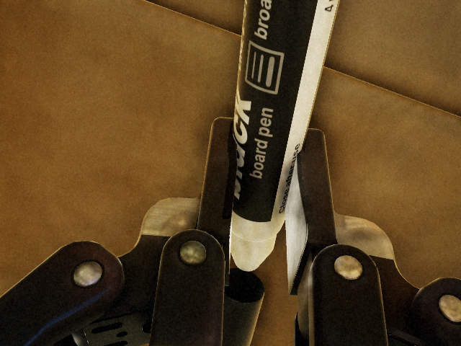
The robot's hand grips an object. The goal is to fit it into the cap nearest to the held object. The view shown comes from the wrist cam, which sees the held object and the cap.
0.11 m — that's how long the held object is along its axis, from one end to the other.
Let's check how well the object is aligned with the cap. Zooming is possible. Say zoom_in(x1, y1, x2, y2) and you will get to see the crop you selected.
zoom_in(150, 86, 410, 346)
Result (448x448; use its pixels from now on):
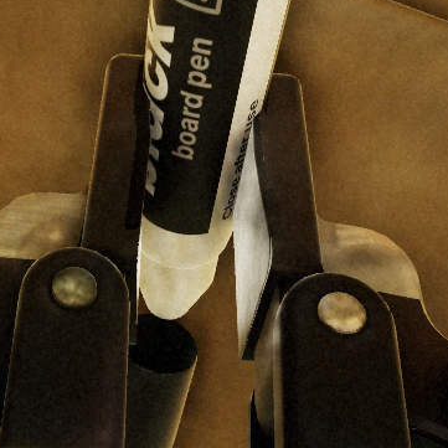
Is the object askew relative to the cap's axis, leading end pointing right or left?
Right
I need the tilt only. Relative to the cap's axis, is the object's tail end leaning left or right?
Left
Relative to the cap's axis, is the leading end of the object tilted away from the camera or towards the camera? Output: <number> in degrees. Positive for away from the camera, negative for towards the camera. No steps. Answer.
+14
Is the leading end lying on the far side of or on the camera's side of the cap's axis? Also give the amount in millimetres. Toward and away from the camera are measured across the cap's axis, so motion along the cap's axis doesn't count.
4.5 mm to the far side
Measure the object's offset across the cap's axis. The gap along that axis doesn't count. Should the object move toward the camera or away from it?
toward
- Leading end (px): (167, 301)
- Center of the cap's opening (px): (157, 344)
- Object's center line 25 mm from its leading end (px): (183, 208)
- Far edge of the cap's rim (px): (166, 318)
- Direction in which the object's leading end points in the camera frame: [-0.08, 0.72, 0.68]
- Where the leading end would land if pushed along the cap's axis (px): (158, 326)
